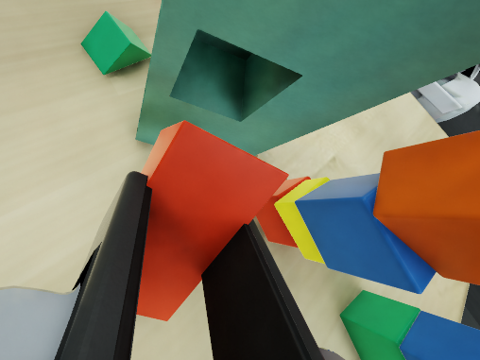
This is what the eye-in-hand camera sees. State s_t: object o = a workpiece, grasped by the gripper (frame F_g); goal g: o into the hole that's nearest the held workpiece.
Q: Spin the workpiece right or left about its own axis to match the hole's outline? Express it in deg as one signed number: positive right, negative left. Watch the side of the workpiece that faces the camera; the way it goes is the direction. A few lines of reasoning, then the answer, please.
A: Across its leading end, its midline runs from (169, 125) to (252, 167)
Matched to the hole, that would run from (169, 126) to (255, 167)
So it's rolled about 5° right
Answer: -5
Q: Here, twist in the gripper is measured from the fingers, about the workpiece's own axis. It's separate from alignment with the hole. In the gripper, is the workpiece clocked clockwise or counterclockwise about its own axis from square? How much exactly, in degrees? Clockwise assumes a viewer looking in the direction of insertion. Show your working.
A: Across its leading end, its midline runs from (169, 125) to (252, 167)
Square in the fingers, that would run from (170, 125) to (252, 167)
So it's rolled about 1° counterclockwise
Answer: counterclockwise, 1 degree
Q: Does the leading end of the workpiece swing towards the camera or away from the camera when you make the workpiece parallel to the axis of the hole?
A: away
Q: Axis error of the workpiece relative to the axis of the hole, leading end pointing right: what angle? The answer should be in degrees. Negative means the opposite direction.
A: 14
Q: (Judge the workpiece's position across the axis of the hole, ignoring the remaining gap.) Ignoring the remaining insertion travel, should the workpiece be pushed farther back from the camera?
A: No.
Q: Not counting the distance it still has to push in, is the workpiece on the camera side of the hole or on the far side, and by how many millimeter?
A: On the far side, 3.8 mm.
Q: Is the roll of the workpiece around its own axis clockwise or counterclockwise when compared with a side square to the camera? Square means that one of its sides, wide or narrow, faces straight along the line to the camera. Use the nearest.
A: clockwise
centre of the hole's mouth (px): (224, 87)
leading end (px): (213, 147)
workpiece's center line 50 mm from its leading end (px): (138, 328)
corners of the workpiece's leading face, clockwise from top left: (161, 129), (184, 119), (290, 174), (229, 162)
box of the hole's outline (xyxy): [169, 28, 303, 121]
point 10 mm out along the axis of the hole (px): (221, 114)
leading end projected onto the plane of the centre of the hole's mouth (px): (221, 95)
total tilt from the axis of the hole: 19 degrees
